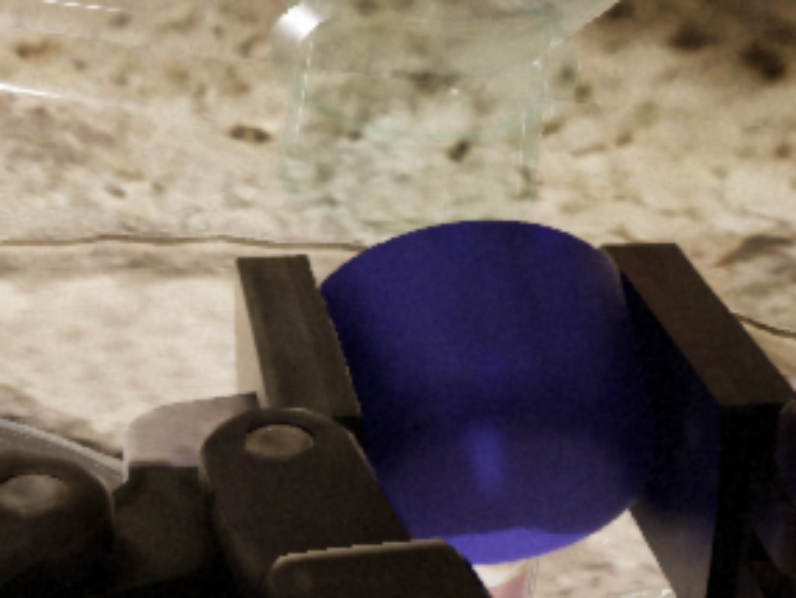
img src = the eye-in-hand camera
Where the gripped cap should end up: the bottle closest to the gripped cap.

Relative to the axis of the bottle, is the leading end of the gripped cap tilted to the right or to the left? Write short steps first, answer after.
Leading end at (458, 321)
20 mm back along its center line: (493, 499)
If it were straight, that would be at (436, 519)
The difference has a component of 52.4 px to the right
At about 11.28 px/mm, that's 52.4 / 11.28 = 4.6 mm
Its tail end leans asin(4.6 / 20) = 13° that way, so its leading end points to the left
Answer: Left
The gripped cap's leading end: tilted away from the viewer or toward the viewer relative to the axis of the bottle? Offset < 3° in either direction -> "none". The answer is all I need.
Away
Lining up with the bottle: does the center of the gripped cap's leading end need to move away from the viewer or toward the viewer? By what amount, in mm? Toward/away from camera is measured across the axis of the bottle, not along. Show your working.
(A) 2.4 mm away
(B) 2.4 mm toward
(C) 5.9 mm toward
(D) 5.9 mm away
Leading end at (458, 321), bottle at (404, 186)
Gap along the axis ≈ 12.7 mm
Pushed straight on, it lands at (471, 204)
Its miss has a component of 10.9 px away from the viewer
Scale that way ≈ 4.49 px/mm
Offset = 10.9 / 4.49 = 2.4 mm
Answer: B
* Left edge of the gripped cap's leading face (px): (297, 330)
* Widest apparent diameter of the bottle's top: 261 px
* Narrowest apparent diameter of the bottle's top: 116 px
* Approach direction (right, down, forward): [0.19, -0.90, 0.40]
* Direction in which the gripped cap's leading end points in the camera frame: [-0.02, -0.76, 0.64]
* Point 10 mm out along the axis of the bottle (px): (393, 277)
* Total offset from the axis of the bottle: 7.1 mm
